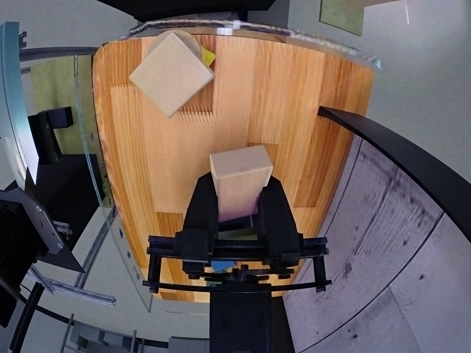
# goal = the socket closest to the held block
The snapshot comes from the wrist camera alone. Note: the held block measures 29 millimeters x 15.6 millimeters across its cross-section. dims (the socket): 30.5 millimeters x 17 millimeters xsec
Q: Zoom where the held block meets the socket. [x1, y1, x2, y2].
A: [190, 140, 310, 260]
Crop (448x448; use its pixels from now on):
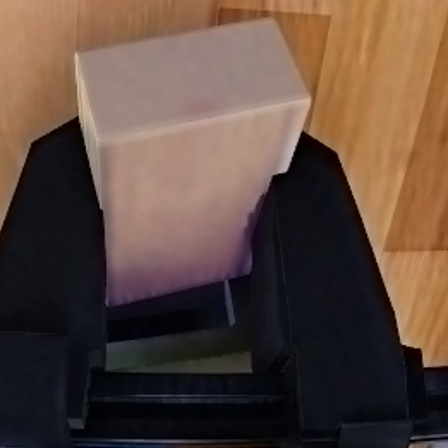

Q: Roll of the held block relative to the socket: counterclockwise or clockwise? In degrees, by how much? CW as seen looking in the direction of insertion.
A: 8 degrees counterclockwise

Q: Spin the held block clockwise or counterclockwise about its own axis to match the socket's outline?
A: clockwise

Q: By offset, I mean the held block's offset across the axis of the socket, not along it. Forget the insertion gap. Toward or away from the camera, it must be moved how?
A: Toward the camera

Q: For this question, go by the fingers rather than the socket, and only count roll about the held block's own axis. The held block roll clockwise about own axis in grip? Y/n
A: no
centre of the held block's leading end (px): [169, 257]
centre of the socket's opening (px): [155, 296]
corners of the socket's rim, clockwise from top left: [79, 269], [222, 248], [235, 324], [85, 345]
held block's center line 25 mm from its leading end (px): [176, 199]
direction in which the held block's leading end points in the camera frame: [-0.05, 0.54, 0.84]
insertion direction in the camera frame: [0.09, 0.53, 0.84]
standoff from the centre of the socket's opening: 7 mm
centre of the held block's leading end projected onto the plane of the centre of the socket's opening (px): [172, 271]
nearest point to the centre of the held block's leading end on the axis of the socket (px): [151, 284]
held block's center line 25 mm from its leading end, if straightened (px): [156, 200]
